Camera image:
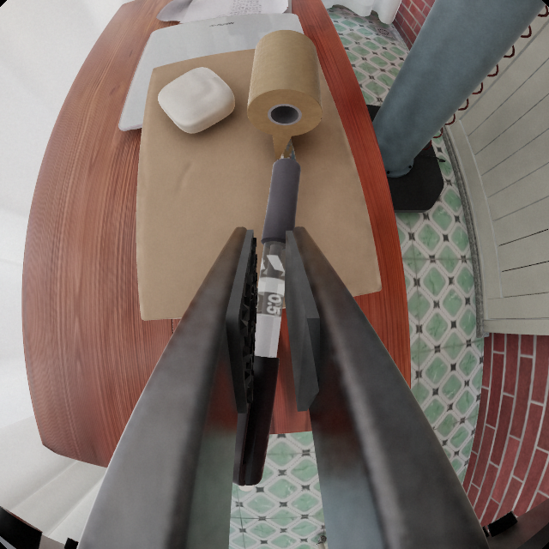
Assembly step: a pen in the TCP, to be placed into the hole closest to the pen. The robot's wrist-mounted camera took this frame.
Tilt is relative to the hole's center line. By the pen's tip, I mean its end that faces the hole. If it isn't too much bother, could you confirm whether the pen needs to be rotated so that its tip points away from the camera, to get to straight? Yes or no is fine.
No

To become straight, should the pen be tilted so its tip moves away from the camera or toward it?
It should be tilted so its tip moves toward the camera.

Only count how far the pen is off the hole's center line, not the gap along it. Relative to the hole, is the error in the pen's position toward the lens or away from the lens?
Away from the lens

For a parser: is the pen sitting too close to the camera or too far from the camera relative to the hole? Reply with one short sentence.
It is too far from the camera.

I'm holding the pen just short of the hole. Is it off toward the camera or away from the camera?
It's off away from the camera.

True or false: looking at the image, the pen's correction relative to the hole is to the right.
False

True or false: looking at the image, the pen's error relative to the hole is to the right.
True

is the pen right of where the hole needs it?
yes

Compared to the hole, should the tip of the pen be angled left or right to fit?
Left.

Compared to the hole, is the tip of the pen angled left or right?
Right.

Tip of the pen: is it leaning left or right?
Right.
